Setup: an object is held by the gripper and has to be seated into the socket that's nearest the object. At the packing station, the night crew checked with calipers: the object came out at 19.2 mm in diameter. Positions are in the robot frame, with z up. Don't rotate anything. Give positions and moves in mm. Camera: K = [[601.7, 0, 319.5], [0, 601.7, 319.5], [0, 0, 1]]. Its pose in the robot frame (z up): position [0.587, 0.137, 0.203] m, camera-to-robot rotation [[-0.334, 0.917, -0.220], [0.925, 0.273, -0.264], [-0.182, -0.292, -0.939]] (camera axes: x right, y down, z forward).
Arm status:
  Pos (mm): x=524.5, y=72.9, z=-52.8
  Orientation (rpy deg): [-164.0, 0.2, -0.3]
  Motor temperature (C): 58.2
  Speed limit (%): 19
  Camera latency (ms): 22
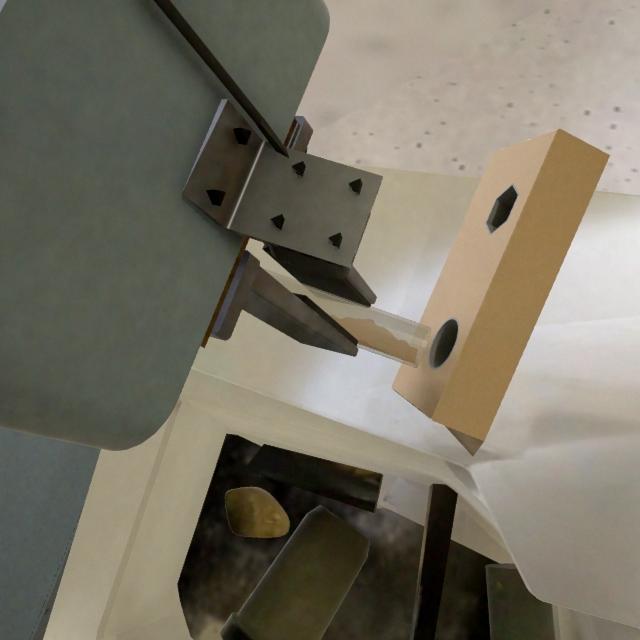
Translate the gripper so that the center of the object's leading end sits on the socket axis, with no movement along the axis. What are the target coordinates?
x=522.0, y=77.7, z=-43.5
